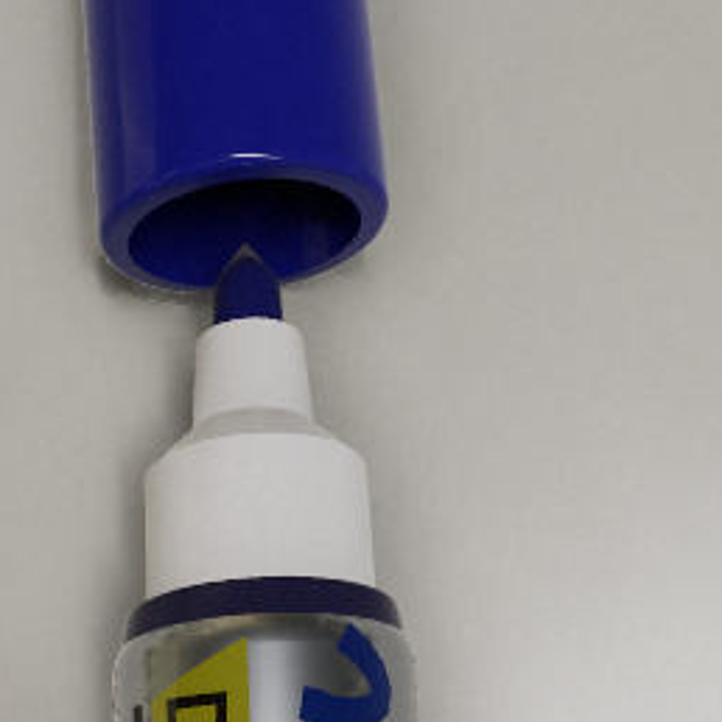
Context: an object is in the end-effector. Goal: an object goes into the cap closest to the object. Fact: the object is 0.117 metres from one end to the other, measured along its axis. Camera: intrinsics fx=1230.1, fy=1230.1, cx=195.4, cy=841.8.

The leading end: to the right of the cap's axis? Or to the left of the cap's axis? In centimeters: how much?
0.00 cm
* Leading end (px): (244, 242)
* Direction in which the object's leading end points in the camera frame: [-0.04, -1.00, 0.07]
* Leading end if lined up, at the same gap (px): (244, 240)
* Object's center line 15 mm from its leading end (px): (254, 462)
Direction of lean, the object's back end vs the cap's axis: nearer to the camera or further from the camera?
Nearer
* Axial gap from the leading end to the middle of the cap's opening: 0.02 cm
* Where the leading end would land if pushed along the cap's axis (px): (244, 238)
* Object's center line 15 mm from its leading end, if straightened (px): (264, 470)
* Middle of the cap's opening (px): (243, 237)
